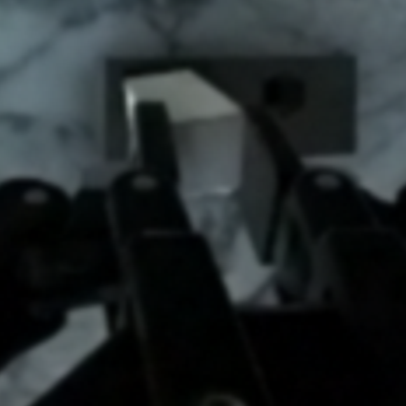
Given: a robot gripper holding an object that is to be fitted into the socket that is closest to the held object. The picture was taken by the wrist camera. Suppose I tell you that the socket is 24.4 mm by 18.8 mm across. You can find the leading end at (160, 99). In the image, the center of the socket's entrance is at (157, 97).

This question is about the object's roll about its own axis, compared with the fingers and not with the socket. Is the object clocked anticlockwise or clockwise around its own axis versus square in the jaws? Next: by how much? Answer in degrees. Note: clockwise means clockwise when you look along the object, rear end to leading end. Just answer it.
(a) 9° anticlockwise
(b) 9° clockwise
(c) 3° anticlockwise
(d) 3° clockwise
a
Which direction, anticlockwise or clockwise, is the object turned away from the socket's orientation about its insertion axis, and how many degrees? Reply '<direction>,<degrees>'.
anticlockwise,7
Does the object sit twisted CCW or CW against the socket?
It sits twisted 7° CCW.
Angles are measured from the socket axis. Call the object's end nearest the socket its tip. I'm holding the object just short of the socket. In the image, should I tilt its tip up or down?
Down
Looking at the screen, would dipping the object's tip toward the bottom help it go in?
Yes
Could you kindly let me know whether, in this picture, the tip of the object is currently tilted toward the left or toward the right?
The tip is tilted toward the right.
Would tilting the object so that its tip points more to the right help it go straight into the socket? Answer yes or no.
no
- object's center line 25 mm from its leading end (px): (168, 110)
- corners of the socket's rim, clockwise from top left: (123, 71), (190, 70), (190, 122), (123, 124)
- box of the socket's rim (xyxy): [123, 70, 190, 124]
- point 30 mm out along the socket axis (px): (175, 102)
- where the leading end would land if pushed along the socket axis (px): (156, 98)
